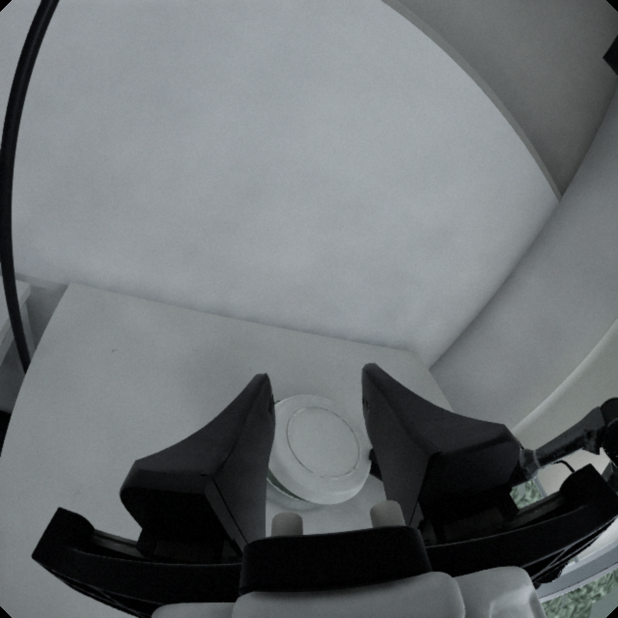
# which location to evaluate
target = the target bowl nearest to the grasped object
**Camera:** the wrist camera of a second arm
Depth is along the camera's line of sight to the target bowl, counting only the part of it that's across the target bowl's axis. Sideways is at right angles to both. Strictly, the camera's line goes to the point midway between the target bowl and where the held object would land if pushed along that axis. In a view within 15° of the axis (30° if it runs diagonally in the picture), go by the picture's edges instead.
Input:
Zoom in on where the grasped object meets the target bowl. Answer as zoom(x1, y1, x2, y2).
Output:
zoom(190, 340, 400, 550)
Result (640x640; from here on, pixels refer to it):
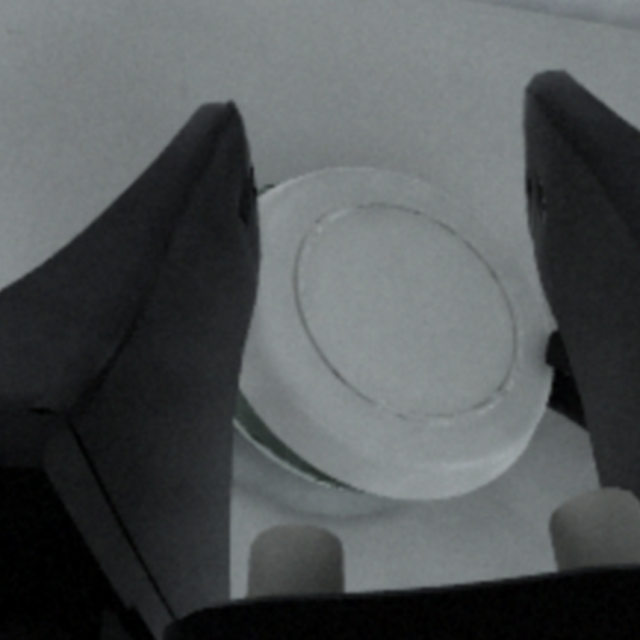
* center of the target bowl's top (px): (363,325)
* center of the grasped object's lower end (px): (391,325)
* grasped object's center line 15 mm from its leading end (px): (406,312)
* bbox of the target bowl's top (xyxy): [189, 178, 515, 493]
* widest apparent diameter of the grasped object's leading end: 368 px
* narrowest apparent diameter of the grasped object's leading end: 280 px
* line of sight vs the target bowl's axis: 39.1 degrees
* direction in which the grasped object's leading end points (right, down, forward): [-0.47, 0.74, 0.49]
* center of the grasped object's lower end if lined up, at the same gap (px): (379,311)
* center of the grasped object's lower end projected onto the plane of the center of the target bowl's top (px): (375,339)
